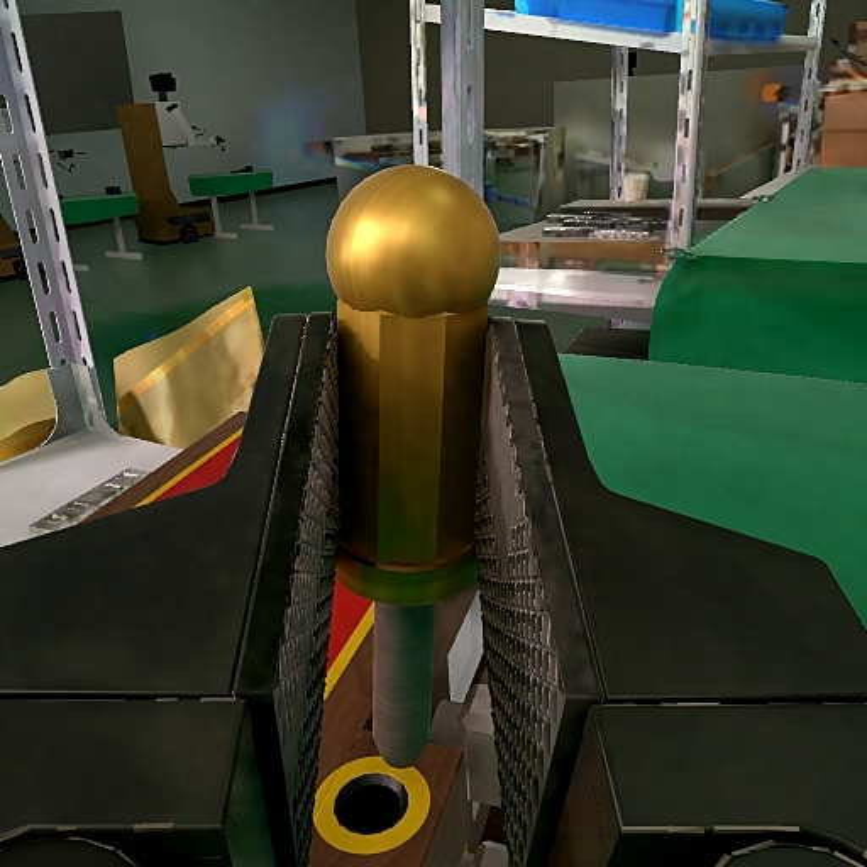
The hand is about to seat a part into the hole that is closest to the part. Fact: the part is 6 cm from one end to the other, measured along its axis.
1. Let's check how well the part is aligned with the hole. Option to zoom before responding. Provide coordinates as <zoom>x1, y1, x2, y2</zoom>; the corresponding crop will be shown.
<zoom>160, 417, 610, 867</zoom>
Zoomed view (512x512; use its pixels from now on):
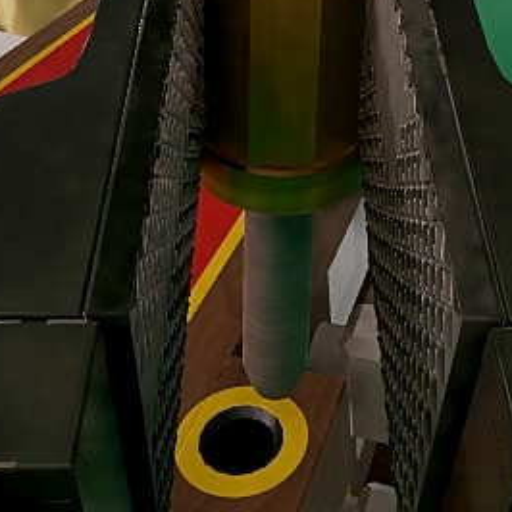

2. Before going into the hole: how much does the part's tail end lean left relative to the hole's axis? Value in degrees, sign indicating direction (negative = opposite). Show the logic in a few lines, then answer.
Leading end at (274, 385)
30 mm back along its center line: (282, 104)
If it were straight, that would be at (247, 104)
The difference has a component of 33.9 px right
At about 12.37 px/mm, that's 33.9 / 12.37 = 2.7 mm
Its tail end leans asin(2.7 / 30) = 5° that way, so its leading end points left
Answer: -5
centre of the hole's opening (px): (241, 438)
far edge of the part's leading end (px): (272, 365)
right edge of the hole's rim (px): (278, 432)
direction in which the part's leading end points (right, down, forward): [-0.04, 0.92, 0.39]
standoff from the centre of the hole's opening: 6.6 mm
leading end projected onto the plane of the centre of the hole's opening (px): (279, 436)
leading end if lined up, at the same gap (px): (235, 386)
